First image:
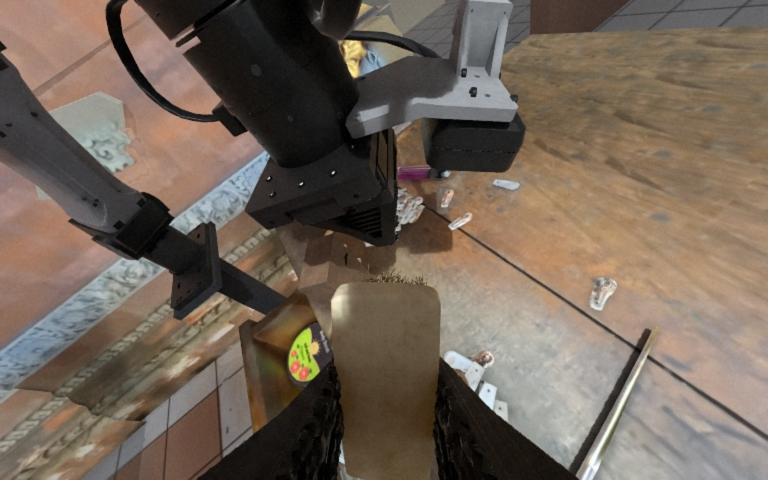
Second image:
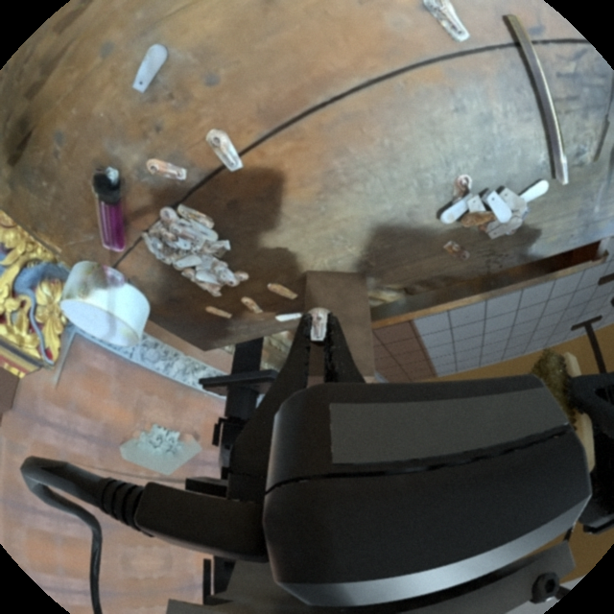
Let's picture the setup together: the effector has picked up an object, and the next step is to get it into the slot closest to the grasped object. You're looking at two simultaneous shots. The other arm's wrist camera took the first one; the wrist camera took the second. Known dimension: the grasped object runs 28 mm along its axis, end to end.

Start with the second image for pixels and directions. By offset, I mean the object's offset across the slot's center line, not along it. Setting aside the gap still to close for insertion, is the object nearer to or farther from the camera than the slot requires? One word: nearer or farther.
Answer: nearer
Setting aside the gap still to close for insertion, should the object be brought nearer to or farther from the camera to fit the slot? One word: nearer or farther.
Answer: farther
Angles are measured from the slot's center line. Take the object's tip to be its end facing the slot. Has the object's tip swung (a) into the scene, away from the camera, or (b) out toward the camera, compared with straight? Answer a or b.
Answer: b
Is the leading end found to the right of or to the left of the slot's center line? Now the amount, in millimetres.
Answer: 2.3 mm left
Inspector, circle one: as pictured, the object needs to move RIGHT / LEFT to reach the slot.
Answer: Right
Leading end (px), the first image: (365, 242)
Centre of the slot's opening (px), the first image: (345, 258)
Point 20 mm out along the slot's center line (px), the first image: (365, 252)
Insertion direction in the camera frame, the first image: [-0.92, 0.26, 0.30]
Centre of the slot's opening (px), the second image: (320, 343)
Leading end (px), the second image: (317, 339)
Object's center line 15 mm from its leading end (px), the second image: (318, 324)
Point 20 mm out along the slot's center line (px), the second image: (322, 329)
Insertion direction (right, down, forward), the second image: [-0.01, 0.53, 0.84]
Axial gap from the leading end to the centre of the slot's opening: 24.4 mm
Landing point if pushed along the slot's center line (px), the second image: (315, 355)
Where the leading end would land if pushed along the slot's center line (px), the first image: (340, 249)
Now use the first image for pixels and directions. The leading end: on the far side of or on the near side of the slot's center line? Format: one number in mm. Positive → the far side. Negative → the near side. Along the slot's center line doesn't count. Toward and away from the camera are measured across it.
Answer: -4.9
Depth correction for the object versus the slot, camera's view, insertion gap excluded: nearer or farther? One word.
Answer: farther
